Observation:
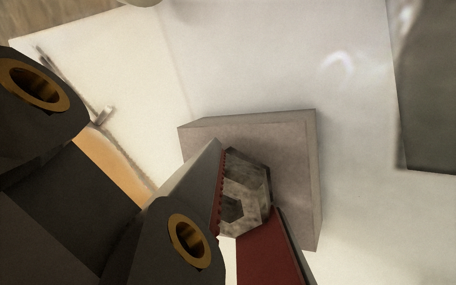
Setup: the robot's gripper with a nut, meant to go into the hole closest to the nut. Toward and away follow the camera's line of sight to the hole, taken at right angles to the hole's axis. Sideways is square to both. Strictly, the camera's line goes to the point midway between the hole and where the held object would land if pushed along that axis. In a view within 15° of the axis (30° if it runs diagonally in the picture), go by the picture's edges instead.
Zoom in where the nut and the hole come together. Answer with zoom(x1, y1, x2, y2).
zoom(160, 80, 330, 250)
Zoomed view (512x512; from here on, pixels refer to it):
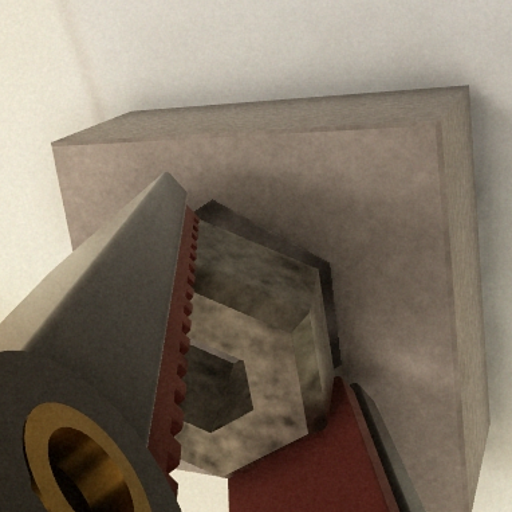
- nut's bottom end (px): [224, 320]
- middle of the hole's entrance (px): [230, 318]
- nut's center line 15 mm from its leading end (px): [200, 384]
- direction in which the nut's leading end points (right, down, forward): [0.23, -0.39, 0.89]
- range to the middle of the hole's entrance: 12.3 cm
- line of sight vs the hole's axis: 36 degrees
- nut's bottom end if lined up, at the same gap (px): [208, 341]
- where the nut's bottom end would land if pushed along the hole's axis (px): [245, 298]

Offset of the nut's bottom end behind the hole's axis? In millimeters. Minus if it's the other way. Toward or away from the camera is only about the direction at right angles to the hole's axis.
-4.9
